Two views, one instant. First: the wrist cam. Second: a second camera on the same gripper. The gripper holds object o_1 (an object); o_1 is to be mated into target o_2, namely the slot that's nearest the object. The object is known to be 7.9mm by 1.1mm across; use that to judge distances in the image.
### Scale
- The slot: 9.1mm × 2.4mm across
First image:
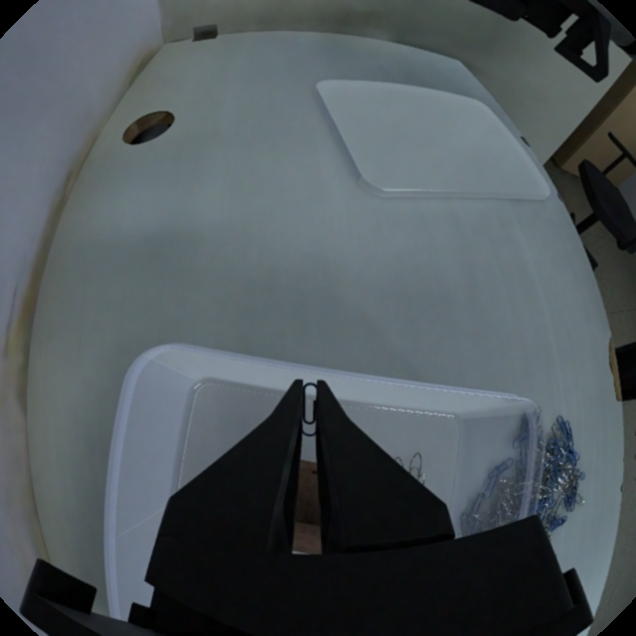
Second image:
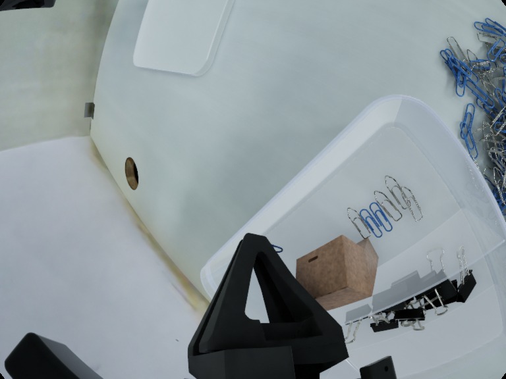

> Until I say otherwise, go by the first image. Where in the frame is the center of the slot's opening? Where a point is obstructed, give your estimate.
[321, 473]
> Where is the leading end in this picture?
[308, 436]
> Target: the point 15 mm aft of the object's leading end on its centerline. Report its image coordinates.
[309, 409]
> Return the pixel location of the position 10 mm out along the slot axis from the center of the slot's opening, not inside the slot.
[325, 459]
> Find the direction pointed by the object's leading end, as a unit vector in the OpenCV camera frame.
[-0.03, 0.95, 0.32]
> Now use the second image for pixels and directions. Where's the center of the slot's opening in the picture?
[313, 259]
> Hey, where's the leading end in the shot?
[282, 251]
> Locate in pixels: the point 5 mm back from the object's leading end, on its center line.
[275, 249]
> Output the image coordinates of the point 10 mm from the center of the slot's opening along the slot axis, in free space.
[303, 254]
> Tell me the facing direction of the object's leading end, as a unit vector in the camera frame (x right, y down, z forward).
[0.90, 0.37, 0.21]
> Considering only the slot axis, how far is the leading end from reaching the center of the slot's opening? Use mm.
20 mm
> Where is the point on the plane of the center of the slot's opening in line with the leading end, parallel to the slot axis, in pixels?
[303, 261]
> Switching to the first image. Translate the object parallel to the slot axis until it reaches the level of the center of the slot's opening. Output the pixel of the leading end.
[301, 466]
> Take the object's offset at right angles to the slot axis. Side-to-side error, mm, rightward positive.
-10 mm
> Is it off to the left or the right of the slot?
left
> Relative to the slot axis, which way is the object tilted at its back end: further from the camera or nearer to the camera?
nearer
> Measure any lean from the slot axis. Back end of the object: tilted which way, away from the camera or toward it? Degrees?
Toward the camera, 3.1°
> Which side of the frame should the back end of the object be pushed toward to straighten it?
Right
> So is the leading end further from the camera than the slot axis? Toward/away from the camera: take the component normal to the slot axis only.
yes
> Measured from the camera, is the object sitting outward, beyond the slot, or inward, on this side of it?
Outward
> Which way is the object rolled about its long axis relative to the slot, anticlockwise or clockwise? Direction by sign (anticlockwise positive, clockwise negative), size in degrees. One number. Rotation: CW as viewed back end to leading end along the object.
-3.3
